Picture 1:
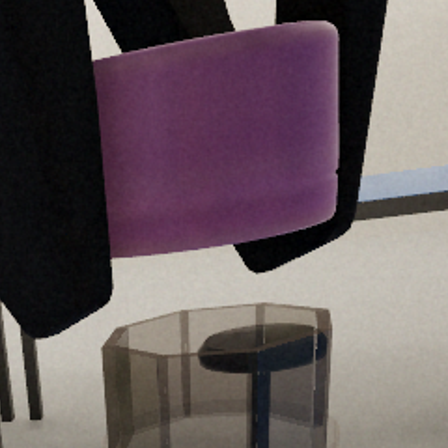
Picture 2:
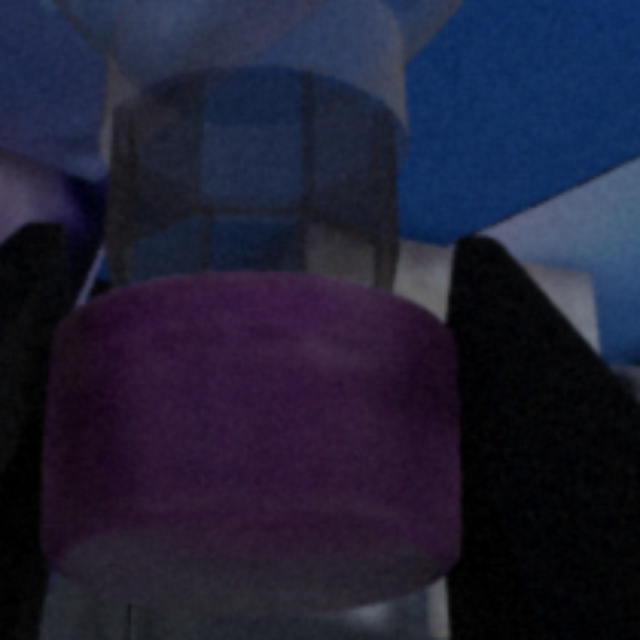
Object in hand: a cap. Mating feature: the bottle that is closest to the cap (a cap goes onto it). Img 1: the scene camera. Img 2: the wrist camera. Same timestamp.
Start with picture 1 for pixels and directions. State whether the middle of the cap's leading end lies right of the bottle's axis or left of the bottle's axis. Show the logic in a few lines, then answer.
Leading end at [183, 233], bottle at [215, 328]
Gap along the axis ≈ 9.5 mm
Pushed straight on, it lands at [185, 323]
Its miss has a component of 29.5 px left
Scale that way ≈ 9.41 px/mm
Offset = 29.5 / 9.41 = 3.1 mm
Final answer: Left

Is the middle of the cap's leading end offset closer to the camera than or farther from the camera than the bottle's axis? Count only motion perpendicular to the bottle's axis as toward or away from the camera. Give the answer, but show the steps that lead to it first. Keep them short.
Picture 1: leading end at [183, 233], bottle at [215, 328]
Picture 2: leading end at [253, 357], bottle at [252, 275]
Let g be the gap along the axis, d the offset away from picture 1's camera, and s the offset to the right in picture 1
s ≈ -3.1 mm
In picture 1 it looks 10.2 mm out along the axis: 0.98 g + 0.21 d = 10.2
In picture 2 it looks 0.2 mm across the axis (right is positive): 0.63 d + 0.78 s = 0.2
Solving: g = 9.5 mm, d = 4.2 mm
Final answer: Farther
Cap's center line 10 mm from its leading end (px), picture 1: [181, 129]
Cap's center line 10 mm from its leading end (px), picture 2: [251, 482]
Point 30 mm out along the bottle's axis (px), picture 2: [246, 636]
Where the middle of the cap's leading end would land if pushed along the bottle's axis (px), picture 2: [254, 246]

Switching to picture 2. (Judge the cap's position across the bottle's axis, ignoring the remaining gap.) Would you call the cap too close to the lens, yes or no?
Yes
